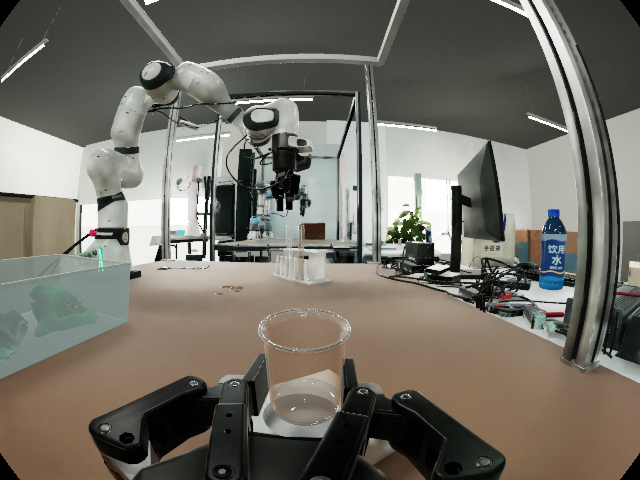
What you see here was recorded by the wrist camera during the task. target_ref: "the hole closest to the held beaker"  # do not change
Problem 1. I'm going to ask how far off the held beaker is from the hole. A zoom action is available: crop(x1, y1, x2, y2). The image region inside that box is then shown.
crop(220, 290, 390, 460)
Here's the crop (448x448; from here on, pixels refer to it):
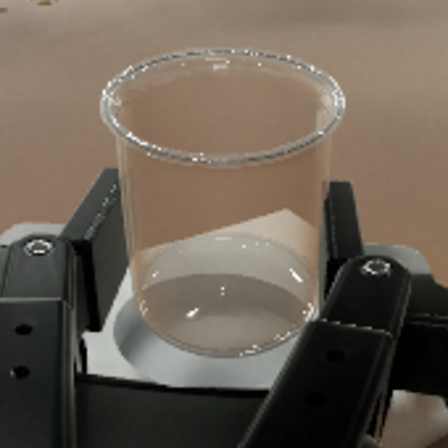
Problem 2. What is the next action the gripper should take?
Tilt the held beaker's top 8° farther from the camera, pivoting on its leading end. Shift the held beaker 3.2 mm left. Then push it straight in.
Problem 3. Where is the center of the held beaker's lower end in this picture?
(226, 300)
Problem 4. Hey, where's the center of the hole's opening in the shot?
(214, 326)
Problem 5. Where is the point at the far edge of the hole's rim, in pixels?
(213, 273)
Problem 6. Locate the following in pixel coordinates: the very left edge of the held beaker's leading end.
(139, 299)
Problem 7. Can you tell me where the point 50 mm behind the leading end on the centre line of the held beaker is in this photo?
(222, 130)
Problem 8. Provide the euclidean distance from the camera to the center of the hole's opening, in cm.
18.4 cm
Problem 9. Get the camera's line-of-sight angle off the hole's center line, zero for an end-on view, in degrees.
51°
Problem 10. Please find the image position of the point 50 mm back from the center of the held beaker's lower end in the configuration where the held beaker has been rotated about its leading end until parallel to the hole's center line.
(224, 116)
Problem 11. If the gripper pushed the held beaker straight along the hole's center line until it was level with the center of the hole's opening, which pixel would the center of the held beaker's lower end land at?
(227, 325)
